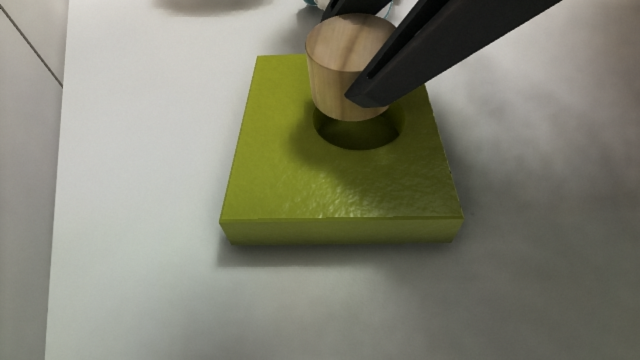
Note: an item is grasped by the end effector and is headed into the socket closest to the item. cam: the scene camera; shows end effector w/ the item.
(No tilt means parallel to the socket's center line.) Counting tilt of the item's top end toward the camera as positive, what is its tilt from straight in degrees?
4.6°

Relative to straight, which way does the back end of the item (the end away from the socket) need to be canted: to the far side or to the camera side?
Far side

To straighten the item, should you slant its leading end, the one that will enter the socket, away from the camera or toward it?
toward

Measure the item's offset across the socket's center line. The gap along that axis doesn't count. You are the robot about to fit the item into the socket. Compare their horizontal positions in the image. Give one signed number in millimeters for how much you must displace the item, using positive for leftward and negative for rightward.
-2.5 mm

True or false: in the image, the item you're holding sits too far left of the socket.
True

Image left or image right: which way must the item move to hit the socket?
Image right

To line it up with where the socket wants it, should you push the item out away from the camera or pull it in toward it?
Pull in

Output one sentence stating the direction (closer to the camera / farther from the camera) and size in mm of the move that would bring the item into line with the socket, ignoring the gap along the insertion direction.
Move it 3.6 mm closer to the camera.

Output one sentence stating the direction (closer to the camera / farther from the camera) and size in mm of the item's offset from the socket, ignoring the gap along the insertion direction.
The item is 3.6 mm farther from the camera.
